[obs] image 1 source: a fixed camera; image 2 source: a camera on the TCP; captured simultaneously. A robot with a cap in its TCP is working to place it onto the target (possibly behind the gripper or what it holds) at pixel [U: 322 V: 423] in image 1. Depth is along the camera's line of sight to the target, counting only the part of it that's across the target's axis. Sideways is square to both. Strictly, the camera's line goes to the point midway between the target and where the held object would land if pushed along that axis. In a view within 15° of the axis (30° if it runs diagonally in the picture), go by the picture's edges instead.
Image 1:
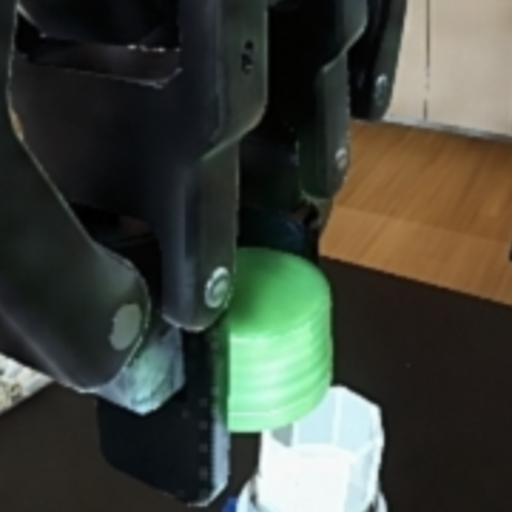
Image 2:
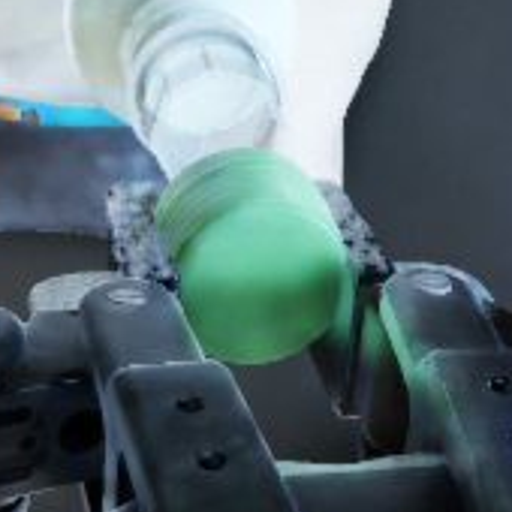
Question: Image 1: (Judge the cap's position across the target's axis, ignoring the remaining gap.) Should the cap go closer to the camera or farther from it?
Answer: Closer
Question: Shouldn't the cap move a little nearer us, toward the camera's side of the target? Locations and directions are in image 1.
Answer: Yes
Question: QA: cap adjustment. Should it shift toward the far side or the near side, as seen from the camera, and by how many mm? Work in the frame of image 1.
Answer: Near side, 3.0 mm
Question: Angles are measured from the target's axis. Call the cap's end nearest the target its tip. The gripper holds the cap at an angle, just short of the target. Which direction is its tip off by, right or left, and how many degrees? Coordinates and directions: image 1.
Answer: Right, 3 degrees
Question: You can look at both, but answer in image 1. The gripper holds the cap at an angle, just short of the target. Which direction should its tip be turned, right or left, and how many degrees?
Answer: Left, 3 degrees
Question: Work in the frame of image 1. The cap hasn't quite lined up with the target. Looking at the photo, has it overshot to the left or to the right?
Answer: It has overshot to the left.
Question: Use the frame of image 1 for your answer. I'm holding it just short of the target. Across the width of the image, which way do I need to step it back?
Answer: To the right.
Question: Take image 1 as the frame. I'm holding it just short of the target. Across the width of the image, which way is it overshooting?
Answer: To the left.
